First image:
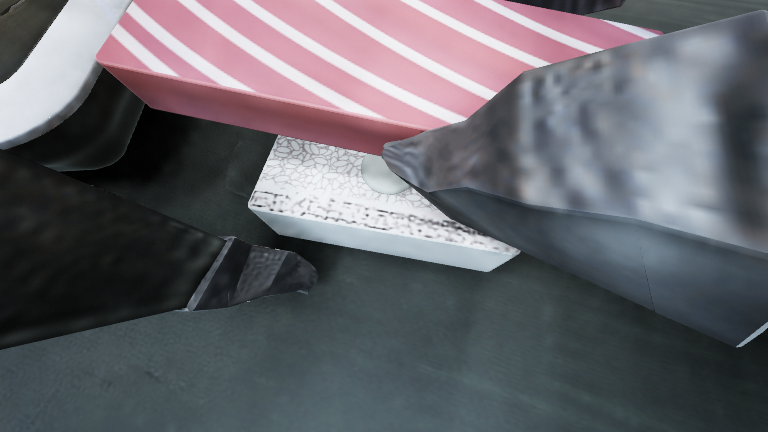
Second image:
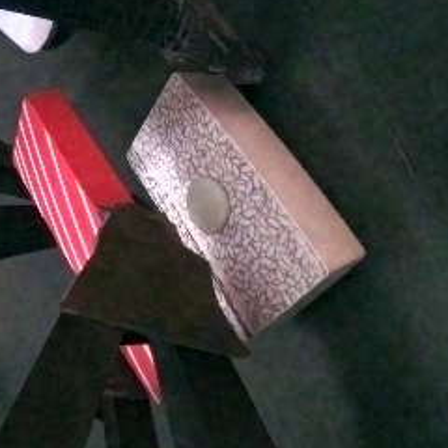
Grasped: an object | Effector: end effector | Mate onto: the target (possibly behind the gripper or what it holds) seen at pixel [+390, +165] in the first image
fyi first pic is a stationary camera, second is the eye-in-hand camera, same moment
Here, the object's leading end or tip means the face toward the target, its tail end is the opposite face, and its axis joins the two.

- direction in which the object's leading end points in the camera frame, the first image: [-0.03, 0.27, 0.96]
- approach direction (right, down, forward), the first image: [0.01, 0.40, 0.92]
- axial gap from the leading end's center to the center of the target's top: 26.4 mm
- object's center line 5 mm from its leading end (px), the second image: (102, 238)
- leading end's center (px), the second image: (120, 231)
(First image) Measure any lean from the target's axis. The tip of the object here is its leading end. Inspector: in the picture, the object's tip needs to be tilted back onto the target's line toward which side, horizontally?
Right
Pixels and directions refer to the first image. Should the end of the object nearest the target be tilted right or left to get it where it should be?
right
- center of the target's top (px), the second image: (204, 205)
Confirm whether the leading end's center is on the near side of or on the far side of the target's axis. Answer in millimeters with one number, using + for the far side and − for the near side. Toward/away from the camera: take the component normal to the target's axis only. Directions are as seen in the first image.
-3.0
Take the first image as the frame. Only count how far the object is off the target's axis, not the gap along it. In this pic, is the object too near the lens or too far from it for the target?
Too near
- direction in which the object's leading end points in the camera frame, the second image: [0.78, -0.32, 0.53]
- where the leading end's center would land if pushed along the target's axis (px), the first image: (389, 175)
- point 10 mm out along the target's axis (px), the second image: (176, 211)
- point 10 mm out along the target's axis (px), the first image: (390, 140)
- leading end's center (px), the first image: (390, 92)
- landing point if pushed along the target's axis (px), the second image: (199, 213)
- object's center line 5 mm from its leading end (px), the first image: (392, 69)
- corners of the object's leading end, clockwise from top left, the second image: (58, 86), (237, 351), (187, 385), (41, 151)
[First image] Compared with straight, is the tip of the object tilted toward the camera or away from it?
The tip is tilted 8° away from the camera.
